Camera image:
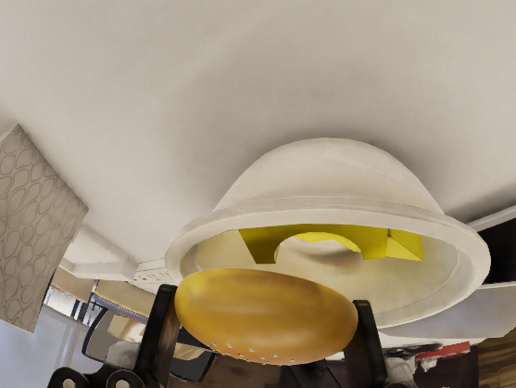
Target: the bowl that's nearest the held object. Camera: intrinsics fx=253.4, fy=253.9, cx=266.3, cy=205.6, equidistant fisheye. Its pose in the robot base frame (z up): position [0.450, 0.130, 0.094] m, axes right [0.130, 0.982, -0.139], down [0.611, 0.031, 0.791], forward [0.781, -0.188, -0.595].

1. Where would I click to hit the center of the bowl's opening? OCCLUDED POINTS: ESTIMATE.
(325, 303)

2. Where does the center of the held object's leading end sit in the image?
(266, 310)

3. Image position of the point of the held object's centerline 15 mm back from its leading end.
(259, 345)

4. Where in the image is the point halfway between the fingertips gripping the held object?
(265, 292)

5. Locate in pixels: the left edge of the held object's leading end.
(184, 297)

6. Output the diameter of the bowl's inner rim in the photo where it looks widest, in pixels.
291

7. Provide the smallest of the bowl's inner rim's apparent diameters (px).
104

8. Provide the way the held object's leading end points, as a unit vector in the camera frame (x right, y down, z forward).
[0.16, -0.72, 0.68]

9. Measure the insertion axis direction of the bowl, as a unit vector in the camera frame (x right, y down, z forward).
[0.14, -0.79, 0.60]

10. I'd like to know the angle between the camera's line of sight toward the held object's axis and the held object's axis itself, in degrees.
71

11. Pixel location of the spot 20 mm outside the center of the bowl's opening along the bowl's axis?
(322, 343)

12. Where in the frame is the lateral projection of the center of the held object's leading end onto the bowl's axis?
(323, 324)

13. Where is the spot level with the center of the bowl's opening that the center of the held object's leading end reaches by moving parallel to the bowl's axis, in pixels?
(269, 286)

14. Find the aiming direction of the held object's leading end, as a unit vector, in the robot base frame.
[0.11, 0.00, -0.99]

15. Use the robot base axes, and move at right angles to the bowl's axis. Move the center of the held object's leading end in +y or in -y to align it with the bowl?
+y

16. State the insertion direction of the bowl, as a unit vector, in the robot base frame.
[0.00, 0.00, -1.00]

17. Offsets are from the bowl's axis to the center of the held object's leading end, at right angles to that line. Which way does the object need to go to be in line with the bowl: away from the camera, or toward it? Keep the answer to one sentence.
It needs to go away from the camera.

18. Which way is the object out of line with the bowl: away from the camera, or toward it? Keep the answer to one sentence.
It is out of line toward the camera.

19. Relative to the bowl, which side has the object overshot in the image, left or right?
Left

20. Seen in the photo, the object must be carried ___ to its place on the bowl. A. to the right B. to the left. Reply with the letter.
A

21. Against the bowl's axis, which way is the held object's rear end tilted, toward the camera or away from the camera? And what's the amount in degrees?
6° toward

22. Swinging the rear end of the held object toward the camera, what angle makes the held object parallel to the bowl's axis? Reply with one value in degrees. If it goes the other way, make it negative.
-6

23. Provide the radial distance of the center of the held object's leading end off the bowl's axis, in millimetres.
31.5
